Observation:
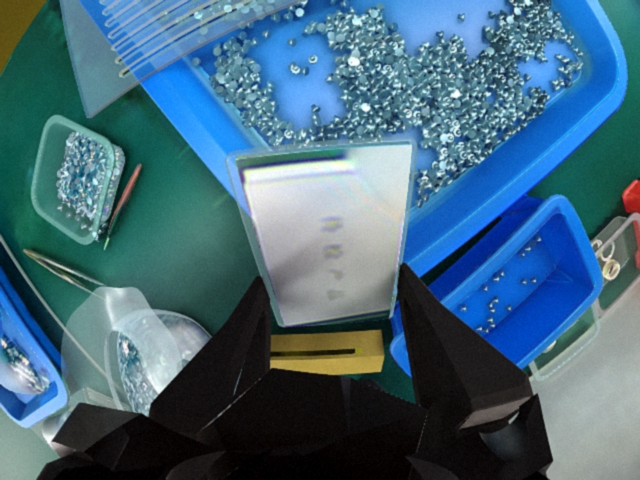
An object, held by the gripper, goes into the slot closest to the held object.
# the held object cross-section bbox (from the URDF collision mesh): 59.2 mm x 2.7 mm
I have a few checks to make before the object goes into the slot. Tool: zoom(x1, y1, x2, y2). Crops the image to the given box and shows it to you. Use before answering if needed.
zoom(140, 90, 460, 410)
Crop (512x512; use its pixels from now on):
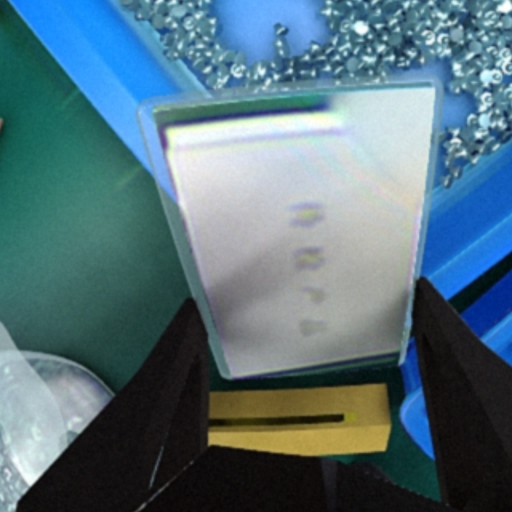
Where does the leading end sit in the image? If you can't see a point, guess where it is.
(312, 372)
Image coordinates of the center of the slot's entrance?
(269, 421)
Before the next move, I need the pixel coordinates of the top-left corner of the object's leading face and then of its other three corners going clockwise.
(223, 374), (401, 360), (402, 367), (223, 381)
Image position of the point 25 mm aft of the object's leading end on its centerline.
(309, 328)
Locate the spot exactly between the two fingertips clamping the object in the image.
(306, 302)
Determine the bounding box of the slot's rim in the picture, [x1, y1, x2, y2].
[196, 413, 344, 426]
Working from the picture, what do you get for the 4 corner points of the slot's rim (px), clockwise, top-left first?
(196, 418), (344, 413), (344, 421), (196, 426)
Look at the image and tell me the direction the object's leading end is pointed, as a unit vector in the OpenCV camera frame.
[0.08, 0.70, 0.71]
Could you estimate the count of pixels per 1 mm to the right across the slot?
2.5
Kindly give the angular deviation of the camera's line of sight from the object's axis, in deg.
30
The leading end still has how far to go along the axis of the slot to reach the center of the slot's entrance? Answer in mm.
45.6 mm
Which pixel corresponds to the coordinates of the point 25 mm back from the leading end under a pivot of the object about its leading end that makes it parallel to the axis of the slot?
(309, 329)
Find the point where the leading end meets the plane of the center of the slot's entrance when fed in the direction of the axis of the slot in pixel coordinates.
(317, 426)
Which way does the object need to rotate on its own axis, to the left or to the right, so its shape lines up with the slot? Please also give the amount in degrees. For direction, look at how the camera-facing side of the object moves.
2° left
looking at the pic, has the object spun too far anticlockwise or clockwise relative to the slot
anticlockwise
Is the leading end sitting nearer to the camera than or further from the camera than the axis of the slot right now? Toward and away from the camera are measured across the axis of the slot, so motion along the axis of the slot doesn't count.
Nearer
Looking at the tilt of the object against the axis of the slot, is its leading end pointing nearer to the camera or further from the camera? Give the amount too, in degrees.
1° nearer
